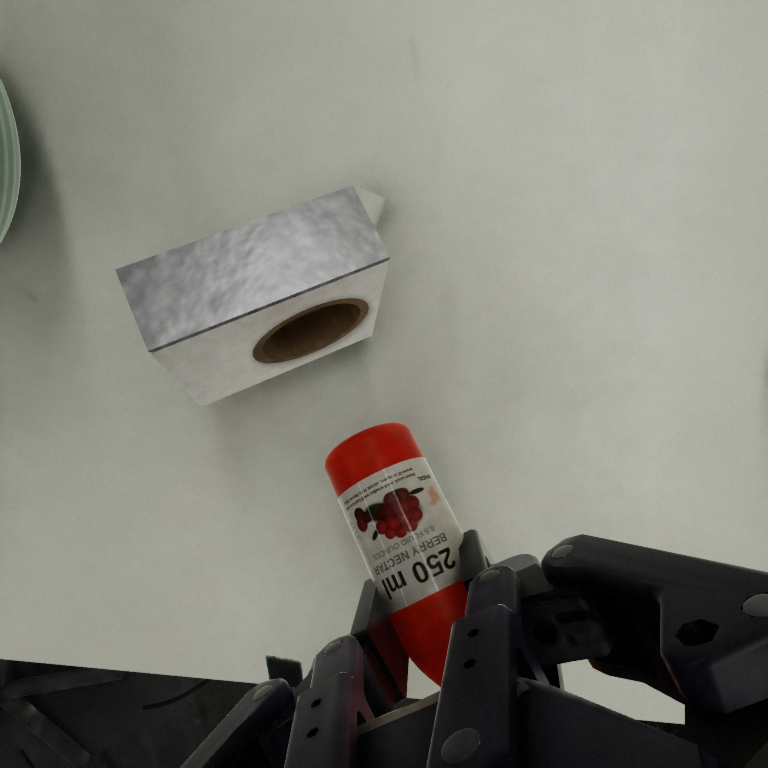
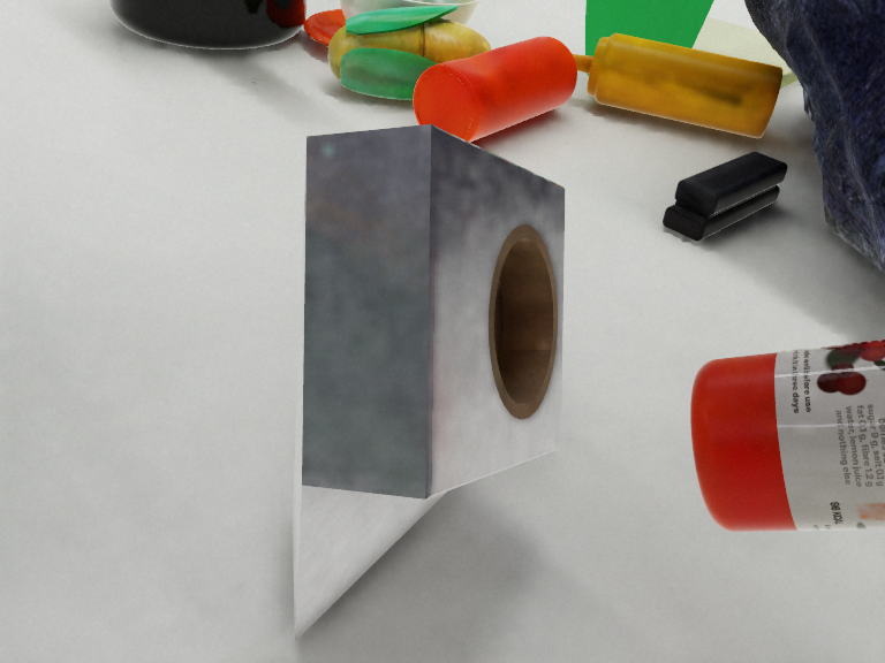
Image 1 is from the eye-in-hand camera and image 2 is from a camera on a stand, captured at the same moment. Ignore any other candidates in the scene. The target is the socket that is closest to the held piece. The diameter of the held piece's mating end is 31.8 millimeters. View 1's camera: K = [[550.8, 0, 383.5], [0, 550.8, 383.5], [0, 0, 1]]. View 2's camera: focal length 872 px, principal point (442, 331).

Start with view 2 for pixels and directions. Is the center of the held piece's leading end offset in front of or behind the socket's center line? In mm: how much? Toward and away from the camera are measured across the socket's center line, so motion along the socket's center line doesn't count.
behind, 4.6 mm
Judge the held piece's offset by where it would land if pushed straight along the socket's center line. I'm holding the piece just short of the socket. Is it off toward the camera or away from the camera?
It's off away from the camera.
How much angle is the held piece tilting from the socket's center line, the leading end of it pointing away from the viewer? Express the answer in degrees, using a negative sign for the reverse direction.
2
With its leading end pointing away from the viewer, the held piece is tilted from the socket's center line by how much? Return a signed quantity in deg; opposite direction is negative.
2
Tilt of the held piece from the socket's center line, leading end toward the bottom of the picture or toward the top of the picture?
down
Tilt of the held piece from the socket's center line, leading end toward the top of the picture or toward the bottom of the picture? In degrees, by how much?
down, 8°
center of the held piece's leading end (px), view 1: (364, 441)
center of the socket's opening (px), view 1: (312, 332)
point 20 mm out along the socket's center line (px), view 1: (338, 388)
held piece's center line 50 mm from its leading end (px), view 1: (430, 582)
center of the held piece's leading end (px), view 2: (706, 445)
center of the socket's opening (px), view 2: (526, 322)
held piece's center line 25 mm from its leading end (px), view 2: (852, 435)
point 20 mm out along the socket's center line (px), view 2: (624, 323)
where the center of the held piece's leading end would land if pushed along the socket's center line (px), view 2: (530, 433)
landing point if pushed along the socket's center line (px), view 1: (321, 351)
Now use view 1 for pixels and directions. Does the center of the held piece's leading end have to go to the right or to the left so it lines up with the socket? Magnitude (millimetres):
left, 0.2 mm
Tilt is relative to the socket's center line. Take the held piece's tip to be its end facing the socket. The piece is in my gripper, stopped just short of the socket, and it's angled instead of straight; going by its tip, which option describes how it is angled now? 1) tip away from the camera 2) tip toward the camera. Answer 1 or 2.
1
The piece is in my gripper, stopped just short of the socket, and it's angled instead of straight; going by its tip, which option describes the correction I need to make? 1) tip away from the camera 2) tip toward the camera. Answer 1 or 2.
2
